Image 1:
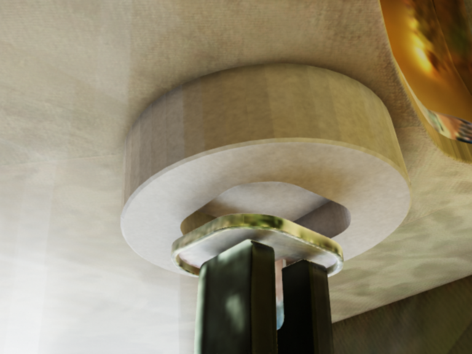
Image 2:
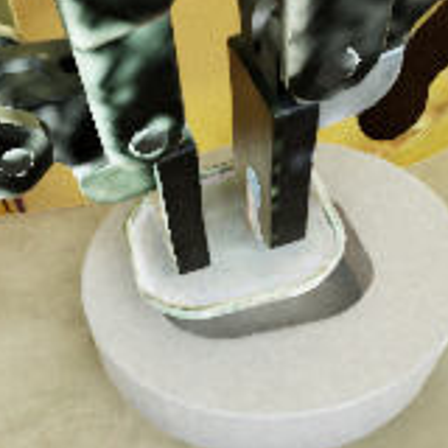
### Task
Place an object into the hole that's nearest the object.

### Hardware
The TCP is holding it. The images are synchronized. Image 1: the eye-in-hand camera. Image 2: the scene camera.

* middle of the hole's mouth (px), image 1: (266, 226)
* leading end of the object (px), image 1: (257, 251)
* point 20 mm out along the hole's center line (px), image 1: (275, 297)
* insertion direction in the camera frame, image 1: [-0.08, -0.84, 0.54]
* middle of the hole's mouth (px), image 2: (251, 260)
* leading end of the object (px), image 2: (225, 239)
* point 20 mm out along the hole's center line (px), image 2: (253, 198)
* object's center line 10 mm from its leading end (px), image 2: (222, 211)
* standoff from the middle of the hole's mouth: 9 mm
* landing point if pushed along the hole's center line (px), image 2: (225, 264)
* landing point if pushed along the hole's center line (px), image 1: (254, 220)

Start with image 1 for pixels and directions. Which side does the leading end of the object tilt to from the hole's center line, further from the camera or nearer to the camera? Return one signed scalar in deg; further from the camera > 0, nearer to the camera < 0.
-1

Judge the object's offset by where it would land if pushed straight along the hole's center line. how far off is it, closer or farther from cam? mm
closer, 4 mm

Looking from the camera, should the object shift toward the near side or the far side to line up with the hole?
Far side

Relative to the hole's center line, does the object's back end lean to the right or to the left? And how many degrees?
6° left

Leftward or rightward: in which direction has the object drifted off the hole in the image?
Leftward

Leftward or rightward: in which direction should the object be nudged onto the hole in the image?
Rightward

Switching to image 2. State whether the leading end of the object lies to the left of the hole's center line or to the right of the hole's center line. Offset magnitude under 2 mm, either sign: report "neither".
left

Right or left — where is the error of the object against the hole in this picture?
Left
